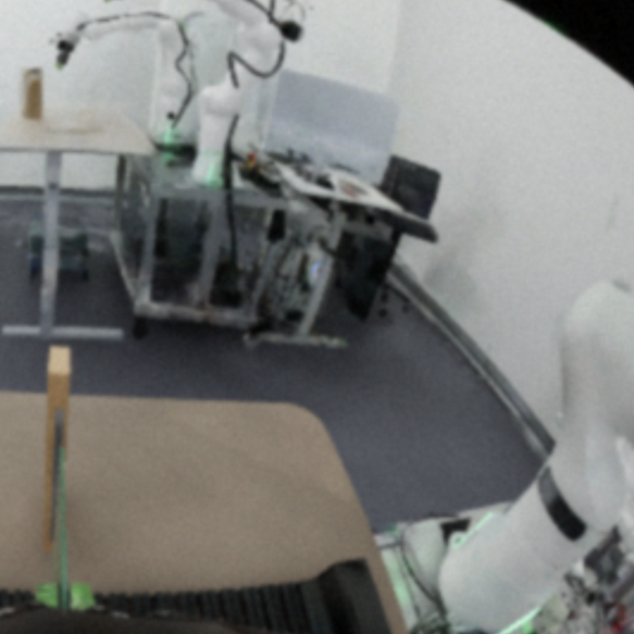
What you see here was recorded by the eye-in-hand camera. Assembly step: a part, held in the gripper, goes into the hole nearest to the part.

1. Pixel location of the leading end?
(57, 508)

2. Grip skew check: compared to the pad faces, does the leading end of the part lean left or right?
Left

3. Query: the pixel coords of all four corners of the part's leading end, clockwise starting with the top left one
(60, 448), (63, 448), (54, 559), (51, 559)

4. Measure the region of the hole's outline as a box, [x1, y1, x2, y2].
[51, 424, 62, 532]

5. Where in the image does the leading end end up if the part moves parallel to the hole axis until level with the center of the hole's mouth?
(57, 485)

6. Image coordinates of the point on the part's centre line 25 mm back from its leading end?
(57, 534)

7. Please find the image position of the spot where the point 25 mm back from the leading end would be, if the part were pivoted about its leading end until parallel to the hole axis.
(56, 536)

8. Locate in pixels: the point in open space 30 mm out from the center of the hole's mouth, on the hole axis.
(55, 513)

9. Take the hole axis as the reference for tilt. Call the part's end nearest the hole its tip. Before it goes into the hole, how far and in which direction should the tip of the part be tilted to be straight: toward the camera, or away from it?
3.8° toward the camera

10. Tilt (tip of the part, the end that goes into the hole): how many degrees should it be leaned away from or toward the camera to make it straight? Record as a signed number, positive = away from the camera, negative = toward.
-3.8°

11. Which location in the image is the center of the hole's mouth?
(56, 482)
